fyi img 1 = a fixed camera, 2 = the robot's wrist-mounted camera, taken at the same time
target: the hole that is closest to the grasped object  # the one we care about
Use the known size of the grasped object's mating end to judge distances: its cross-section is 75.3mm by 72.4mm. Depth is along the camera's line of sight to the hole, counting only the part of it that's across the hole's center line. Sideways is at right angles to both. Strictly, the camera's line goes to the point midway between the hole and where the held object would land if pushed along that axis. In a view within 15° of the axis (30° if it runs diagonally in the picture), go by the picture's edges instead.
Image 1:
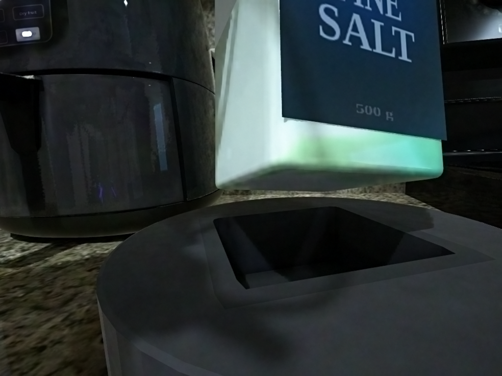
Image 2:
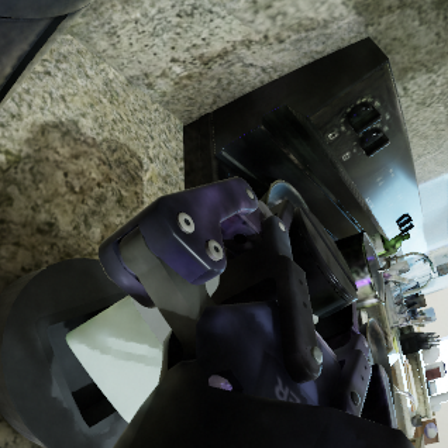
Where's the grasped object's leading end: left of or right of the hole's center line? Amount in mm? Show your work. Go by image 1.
Leading end at (311, 184), hole at (305, 231)
Gap along the axis ≈ 21.4 mm
Pushed straight in, it lands at (311, 230)
Its miss has a component of 5.9 px right
Scale that way ≈ 2.22 px/mm
Offset = 5.9 / 2.22 = 2.7 mm
=> 2.7 mm right
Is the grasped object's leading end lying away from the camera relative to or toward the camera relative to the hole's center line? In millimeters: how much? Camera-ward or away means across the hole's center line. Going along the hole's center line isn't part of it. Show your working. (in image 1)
Image 1: leading end at (311, 184), hole at (305, 231)
Image 2: leading end at (123, 359), hole at (104, 362)
Let g be the gap along the axis, d the offset away from image 1's camera, and s the offset to the right in image 1
s ≈ 2.6 mm
In image 1 it looks 21.2 mm out along the axis: 0.95 g + 0.32 d = 21.2
In image 2 it looks -2.5 mm across the axis (down is positive): -1.0 d + 0.06 s = -2.5
Solving: g = 21.4 mm, d = 2.7 mm
=> 2.7 mm away
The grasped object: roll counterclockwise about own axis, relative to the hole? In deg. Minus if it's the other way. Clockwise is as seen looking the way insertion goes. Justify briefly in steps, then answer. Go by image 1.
Across its leading end, its midline runs from (235, 181) to (371, 186)
Matched to the hole, that would run from (232, 183) to (379, 185)
So it's rolled about 8° counterclockwise
=> +8
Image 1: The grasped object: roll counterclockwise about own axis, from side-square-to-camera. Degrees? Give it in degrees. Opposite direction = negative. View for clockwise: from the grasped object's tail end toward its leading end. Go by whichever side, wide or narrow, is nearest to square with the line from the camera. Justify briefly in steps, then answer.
Across its leading end, its midline runs from (235, 181) to (371, 186)
Square to the camera, that would run from (234, 186) to (397, 181)
So it's rolled about 34° counterclockwise
=> +34
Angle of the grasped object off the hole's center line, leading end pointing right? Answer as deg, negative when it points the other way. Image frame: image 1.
+1
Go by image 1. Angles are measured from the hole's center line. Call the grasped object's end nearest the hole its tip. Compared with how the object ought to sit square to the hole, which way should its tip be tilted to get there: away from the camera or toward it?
Away from the camera
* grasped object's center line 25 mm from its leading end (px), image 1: (309, 130)
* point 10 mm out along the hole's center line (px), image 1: (305, 210)
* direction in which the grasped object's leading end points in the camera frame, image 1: [0.01, 1.00, -0.09]
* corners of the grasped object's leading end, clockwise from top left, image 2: (62, 337), (122, 300), (174, 373), (128, 426)
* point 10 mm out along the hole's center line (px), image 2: (111, 362)
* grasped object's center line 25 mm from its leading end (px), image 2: (144, 349)
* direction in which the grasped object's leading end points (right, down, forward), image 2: [-0.80, 0.56, 0.22]
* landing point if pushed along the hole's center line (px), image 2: (106, 359)
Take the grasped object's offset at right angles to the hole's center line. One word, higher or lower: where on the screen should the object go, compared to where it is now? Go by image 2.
lower
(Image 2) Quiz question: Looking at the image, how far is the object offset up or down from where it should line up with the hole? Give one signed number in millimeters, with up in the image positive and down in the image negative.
+2.4 mm
